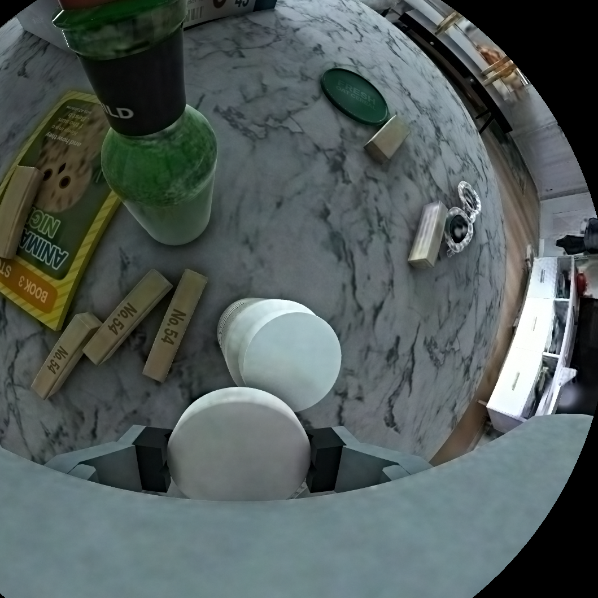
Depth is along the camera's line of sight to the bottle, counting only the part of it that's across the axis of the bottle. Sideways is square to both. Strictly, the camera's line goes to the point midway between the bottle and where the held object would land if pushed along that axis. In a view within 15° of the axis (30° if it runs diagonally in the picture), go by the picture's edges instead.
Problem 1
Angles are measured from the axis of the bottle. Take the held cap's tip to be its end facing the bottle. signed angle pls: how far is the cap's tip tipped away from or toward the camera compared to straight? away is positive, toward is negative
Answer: +8°

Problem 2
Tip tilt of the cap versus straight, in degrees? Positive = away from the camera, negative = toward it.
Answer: +8°

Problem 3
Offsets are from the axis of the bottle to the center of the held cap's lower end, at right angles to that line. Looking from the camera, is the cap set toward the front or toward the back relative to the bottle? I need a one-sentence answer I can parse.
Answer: It is set toward the back.

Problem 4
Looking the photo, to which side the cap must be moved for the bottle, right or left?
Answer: Right

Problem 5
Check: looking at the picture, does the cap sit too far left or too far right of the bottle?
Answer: Too far left

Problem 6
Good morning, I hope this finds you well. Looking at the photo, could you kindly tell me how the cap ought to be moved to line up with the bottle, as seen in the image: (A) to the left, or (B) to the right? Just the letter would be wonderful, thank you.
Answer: B

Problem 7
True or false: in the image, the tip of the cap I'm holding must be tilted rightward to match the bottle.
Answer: False
